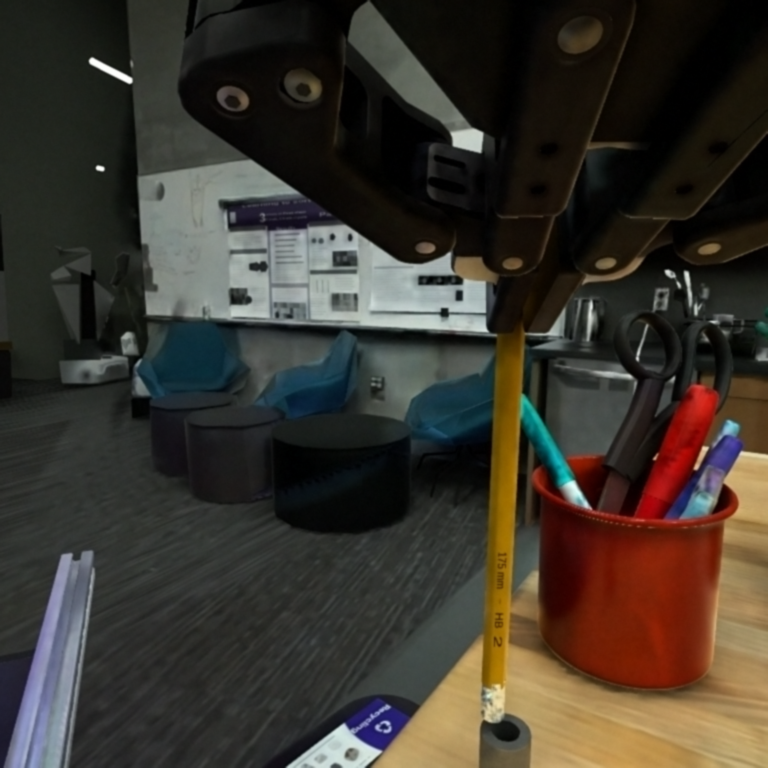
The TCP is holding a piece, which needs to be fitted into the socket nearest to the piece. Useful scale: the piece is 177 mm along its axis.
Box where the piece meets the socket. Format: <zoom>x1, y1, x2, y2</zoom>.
<zoom>410, 618, 560, 768</zoom>
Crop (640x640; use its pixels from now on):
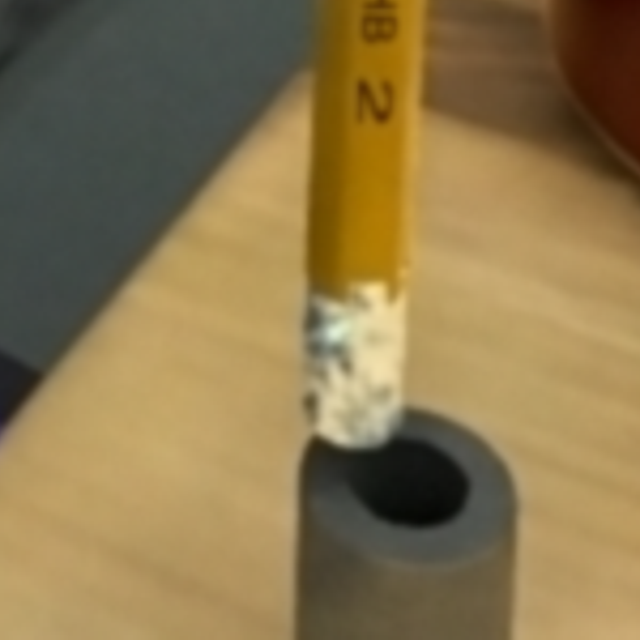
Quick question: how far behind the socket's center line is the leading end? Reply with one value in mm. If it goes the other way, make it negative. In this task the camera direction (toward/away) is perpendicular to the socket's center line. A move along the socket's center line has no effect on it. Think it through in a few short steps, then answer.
Leading end at [352, 411], socket at [407, 481]
Gap along the axis ≈ 4.0 mm
Pushed straight in, it lands at [350, 457]
Its miss has a component of 15.3 px away from the viewer
Scale that way ≈ 9.46 px/mm
Offset = 15.3 / 9.46 = 1.6 mm
Answer: 1.6
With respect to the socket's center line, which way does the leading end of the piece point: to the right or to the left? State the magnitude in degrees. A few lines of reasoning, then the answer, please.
Leading end at [352, 411]
20 mm back along its center line: [363, 181]
If it were straight, that would be at [358, 177]
The difference has a component of 4.4 px to the right
At about 13.53 px/mm, that's 4.4 / 13.53 = 0.3 mm
Its rear end leans asin(0.3 / 20) = 1° that way, so its leading end points to the left
Answer: 1° left
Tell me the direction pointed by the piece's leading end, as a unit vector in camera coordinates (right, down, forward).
[0.00, 0.98, 0.20]
